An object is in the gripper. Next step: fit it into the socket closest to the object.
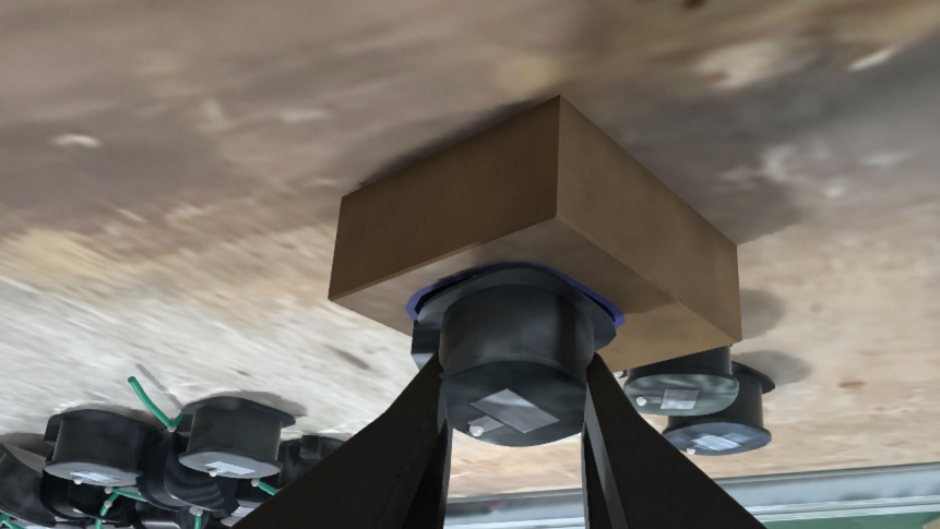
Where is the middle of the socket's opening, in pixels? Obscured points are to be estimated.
[511, 314]
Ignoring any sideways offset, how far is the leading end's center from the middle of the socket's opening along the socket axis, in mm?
3.9 mm
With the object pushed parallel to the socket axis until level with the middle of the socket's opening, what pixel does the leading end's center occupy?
[513, 307]
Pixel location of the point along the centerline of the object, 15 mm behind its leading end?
[510, 386]
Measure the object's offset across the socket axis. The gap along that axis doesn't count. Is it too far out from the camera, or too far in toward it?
Too far in toward the camera, 3.8 mm.
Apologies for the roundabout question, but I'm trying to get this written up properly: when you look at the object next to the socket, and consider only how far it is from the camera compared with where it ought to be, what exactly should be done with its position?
Move it farther from the camera
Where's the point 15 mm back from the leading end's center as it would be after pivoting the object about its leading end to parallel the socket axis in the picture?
[509, 390]
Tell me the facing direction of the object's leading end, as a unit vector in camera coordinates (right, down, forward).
[-0.01, -0.86, 0.52]
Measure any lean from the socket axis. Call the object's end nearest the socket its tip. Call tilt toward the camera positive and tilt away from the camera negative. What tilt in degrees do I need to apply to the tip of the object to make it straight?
+8.7°
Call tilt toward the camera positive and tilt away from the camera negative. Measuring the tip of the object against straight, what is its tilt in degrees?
-8.7°
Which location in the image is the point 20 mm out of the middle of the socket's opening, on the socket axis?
[507, 401]
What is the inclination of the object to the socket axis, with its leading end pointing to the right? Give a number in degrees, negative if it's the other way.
-0.8
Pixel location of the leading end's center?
[512, 323]
